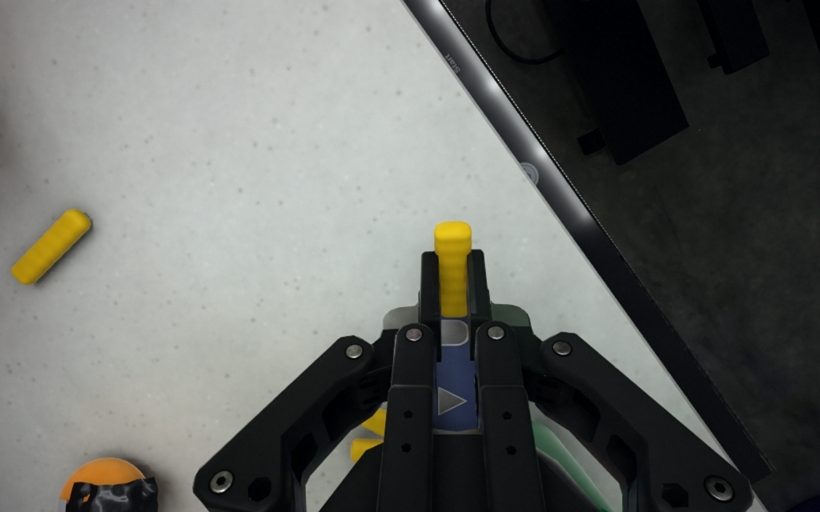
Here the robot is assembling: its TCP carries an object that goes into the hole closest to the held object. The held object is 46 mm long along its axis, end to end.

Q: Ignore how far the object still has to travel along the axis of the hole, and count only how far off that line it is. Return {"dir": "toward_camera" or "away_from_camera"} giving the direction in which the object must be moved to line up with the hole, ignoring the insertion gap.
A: {"dir": "toward_camera"}

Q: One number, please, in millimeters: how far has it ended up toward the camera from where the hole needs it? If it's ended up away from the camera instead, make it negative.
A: -2.2 mm

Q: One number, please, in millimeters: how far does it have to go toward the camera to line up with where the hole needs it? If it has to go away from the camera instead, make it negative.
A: +2.2 mm

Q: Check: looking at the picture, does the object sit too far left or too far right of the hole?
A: Too far right

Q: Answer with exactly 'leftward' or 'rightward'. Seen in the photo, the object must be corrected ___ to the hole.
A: leftward

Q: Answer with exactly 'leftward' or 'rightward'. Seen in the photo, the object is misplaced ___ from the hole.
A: rightward
